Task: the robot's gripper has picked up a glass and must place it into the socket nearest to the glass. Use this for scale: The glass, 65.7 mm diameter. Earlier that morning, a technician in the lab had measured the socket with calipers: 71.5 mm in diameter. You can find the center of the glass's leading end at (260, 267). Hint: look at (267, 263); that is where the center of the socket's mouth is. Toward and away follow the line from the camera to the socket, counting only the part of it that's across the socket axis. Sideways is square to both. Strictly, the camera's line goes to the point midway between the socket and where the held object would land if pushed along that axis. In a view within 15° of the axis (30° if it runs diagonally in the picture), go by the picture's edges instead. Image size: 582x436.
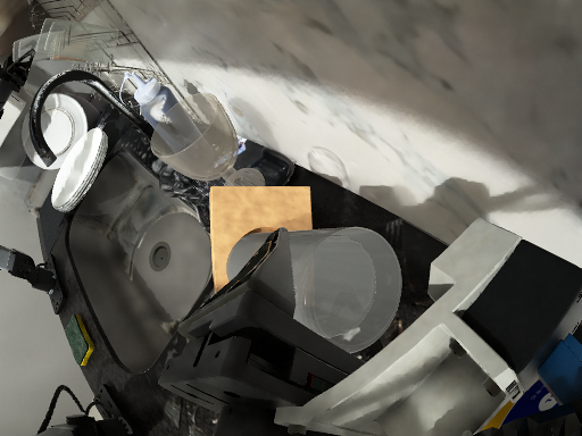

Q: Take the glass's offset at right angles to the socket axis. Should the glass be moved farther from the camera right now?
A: Yes
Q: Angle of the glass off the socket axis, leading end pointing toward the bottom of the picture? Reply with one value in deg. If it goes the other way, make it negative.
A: +4
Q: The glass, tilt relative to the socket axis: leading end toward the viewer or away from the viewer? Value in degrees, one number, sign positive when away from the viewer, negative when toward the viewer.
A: -4
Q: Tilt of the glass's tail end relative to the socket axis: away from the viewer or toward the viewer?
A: away
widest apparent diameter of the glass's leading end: 69 px
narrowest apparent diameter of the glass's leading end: 65 px
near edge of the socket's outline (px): (234, 247)
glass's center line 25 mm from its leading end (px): (269, 269)
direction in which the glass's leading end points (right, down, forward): [-0.43, 0.08, 0.90]
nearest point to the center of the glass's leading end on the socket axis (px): (268, 264)
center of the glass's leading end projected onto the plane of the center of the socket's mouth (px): (259, 266)
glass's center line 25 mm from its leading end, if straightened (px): (267, 270)
